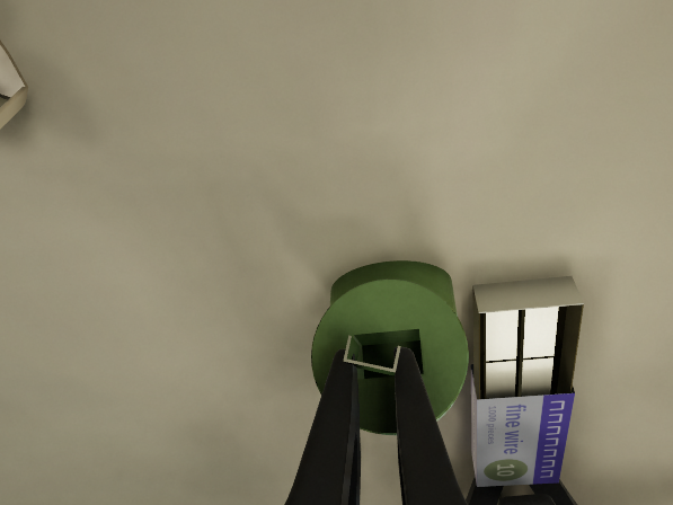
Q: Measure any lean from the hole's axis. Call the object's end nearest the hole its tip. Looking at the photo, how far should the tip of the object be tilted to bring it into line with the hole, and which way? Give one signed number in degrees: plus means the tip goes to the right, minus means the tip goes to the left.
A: 3.8°
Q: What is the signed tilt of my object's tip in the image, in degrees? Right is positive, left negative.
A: -3.8°
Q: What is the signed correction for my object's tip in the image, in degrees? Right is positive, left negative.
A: 3.8°
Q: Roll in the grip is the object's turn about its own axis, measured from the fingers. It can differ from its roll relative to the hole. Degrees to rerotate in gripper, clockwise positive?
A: -14.1°
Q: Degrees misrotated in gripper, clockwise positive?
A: +14.1°
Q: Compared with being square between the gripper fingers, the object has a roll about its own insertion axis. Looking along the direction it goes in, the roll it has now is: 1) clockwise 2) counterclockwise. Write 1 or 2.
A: 1
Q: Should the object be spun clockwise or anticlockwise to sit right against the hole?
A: anticlockwise
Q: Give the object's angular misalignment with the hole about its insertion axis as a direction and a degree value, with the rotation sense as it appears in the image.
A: clockwise 16.7 deg
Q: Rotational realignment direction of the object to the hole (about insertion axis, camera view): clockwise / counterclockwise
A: counterclockwise
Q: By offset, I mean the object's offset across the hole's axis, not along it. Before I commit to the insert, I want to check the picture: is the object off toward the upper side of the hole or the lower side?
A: It's off toward the lower side in the picture.
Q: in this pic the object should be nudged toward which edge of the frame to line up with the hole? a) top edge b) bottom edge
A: a
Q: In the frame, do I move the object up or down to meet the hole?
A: up
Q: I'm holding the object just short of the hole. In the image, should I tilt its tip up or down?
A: Down
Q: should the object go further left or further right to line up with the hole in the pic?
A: further right
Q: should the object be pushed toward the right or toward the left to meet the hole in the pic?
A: toward the right
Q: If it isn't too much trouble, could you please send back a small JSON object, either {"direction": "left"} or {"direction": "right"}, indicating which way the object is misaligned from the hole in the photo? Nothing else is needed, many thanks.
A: {"direction": "left"}
